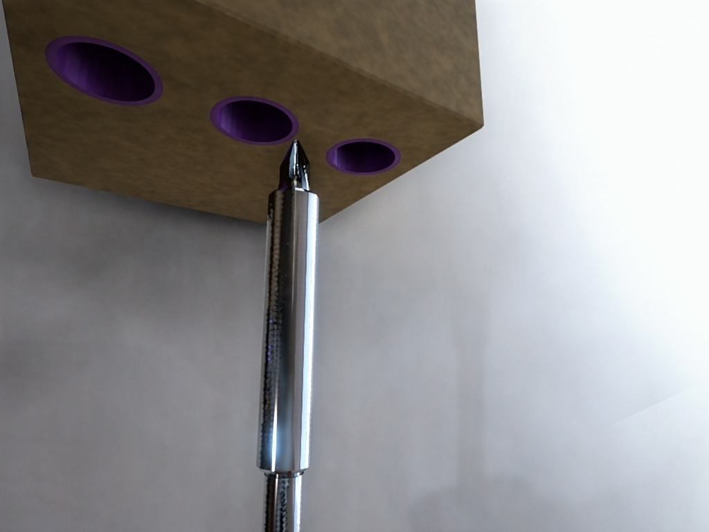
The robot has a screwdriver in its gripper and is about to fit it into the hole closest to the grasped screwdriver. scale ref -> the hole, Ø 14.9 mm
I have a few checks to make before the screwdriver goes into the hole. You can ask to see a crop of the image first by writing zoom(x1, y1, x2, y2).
zoom(160, 30, 440, 310)
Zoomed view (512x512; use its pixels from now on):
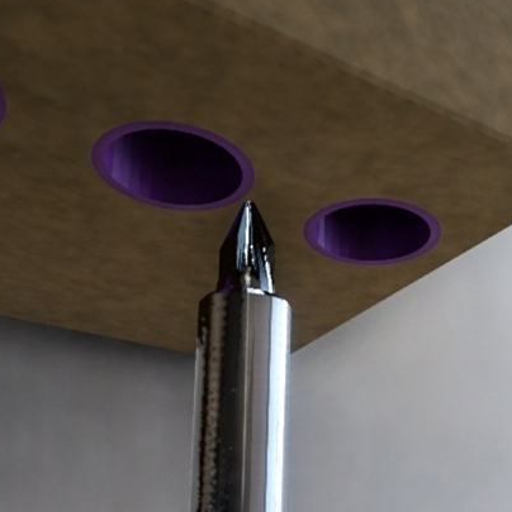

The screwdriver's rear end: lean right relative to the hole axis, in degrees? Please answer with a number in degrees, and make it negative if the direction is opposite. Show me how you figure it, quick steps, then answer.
Leading end at (248, 202)
30 mm back along its center line: (238, 485)
If it were straight, that would be at (235, 482)
The difference has a component of 4.6 px right
At about 10.36 px/mm, that's 4.6 / 10.36 = 0.4 mm
Its rear end leans asin(0.4 / 30) = 1° that way, so its leading end points left
So: 1

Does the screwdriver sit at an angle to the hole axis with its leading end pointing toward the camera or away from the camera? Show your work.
Leading end at (248, 202)
30 mm back along its center line: (238, 485)
If it were straight, that would be at (235, 482)
The difference has a component of 3.7 px away from the camera
At about 1.89 px/mm, that's 3.7 / 1.89 = 2.0 mm
Its rear end leans asin(2.0 / 30) = 4° that way, so its leading end points toward the camera
So: Toward

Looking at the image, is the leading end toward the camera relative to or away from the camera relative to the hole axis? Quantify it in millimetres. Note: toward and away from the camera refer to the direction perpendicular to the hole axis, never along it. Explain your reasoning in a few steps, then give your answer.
Leading end at (248, 202), hole at (174, 170)
Gap along the axis ≈ 5.4 mm
Pushed straight in, it lands at (250, 157)
Its miss has a component of 21.8 px toward the camera
Scale that way ≈ 5.13 px/mm
Offset = 21.8 / 5.13 = 4.2 mm
So: Toward, 4.2 mm
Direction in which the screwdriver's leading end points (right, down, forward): [0.01, -0.98, 0.18]
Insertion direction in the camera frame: [0.01, -0.97, 0.24]
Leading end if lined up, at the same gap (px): (171, 214)
